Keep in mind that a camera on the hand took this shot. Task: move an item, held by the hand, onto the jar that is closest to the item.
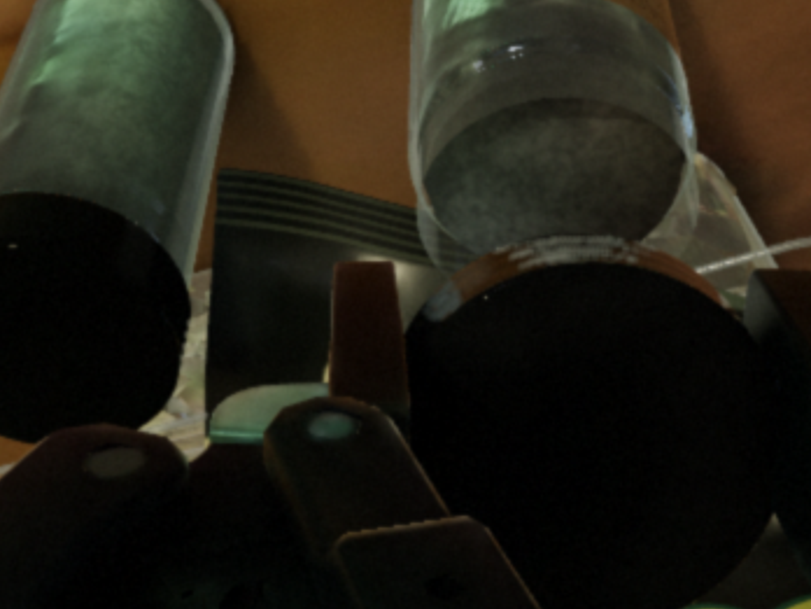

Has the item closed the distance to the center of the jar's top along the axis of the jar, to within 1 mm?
No
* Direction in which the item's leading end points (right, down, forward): [0.05, -0.27, 0.96]
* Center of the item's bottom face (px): (571, 412)
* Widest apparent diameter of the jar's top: 256 px
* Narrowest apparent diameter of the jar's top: 200 px
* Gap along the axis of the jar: 48 mm
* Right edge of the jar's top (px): (683, 163)
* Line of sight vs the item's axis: 23 degrees
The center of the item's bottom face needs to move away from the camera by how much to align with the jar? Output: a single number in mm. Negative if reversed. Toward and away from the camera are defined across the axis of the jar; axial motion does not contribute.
1
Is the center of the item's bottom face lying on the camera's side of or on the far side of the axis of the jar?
Camera's side
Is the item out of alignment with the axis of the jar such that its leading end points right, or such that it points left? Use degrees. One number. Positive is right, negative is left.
-5
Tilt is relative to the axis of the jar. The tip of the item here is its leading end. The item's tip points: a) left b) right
a
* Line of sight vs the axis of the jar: 38 degrees
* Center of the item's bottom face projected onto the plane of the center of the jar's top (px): (548, 169)
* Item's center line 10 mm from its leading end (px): (582, 446)
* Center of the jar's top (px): (552, 176)
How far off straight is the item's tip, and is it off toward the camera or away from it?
24°, away from the camera
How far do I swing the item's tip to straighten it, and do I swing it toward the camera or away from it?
24°, toward the camera
